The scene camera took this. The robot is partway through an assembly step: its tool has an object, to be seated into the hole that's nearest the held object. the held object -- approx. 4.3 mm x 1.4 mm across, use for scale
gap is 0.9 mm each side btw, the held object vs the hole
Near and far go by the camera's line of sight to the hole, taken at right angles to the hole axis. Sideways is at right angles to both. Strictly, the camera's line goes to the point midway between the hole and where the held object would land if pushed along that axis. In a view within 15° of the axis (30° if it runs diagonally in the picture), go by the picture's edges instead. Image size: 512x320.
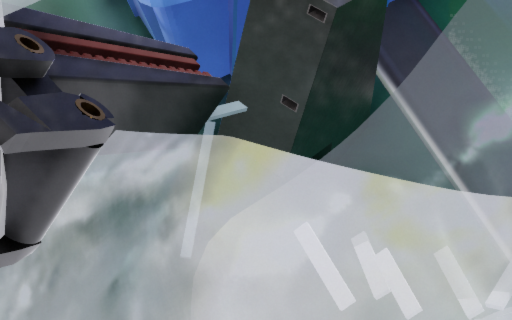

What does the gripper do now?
Swing the object's tail end 10° down in the image and 6° away from the camera, pivoting on its leading end. Move the object 7.5 mm down in the image. Then push it straight in.
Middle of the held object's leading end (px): [242, 105]
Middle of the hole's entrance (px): [289, 103]
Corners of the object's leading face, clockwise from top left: [238, 100], [247, 107], [246, 111], [237, 104]
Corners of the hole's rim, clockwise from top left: [283, 95], [297, 103], [295, 111], [281, 102]
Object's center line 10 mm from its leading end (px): [223, 110]
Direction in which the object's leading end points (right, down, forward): [0.61, -0.21, 0.77]
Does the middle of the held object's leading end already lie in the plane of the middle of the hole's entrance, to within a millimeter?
No
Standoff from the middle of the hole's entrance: 20.9 mm
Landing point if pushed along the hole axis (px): [278, 85]
